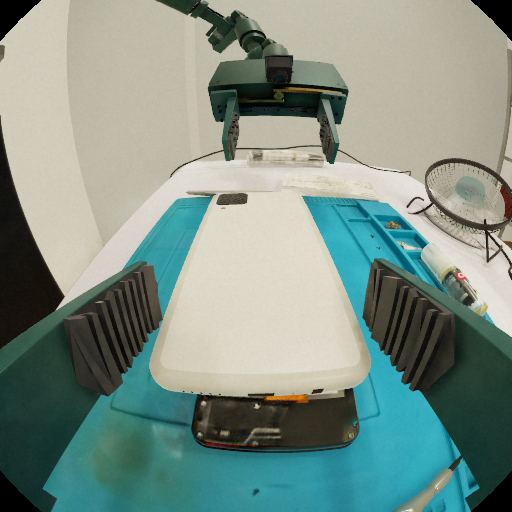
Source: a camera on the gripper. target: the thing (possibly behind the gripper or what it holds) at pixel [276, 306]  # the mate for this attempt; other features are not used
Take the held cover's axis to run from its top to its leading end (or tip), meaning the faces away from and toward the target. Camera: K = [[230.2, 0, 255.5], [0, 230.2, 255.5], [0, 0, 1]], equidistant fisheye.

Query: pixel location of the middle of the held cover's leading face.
x=258, y=251
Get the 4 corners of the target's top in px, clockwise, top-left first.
x=233, y=237, x=316, y=238, x=363, y=441, x=186, y=440
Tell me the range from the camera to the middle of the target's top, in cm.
14.0 cm
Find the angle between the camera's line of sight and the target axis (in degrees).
42°
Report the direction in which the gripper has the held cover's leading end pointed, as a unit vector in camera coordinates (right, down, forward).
[0.01, 0.82, 0.58]
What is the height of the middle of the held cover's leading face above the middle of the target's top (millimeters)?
29.4 mm
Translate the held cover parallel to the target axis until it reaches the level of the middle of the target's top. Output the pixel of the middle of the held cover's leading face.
x=258, y=288
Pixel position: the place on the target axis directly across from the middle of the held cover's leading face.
x=279, y=268
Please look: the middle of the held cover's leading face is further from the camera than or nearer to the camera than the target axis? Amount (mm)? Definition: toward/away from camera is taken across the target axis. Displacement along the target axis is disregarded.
further, 15.5 mm
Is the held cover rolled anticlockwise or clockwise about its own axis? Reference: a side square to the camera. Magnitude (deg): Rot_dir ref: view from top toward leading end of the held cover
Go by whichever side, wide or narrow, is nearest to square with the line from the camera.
0°
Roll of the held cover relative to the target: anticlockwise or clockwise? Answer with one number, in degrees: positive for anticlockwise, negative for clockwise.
+3
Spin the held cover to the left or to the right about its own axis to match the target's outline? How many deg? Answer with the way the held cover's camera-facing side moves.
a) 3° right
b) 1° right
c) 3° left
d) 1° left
c
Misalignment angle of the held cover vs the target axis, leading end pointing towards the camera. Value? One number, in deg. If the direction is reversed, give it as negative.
0
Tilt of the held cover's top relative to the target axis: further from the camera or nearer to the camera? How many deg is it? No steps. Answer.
0°
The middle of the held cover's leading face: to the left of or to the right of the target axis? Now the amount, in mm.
left, 11.6 mm
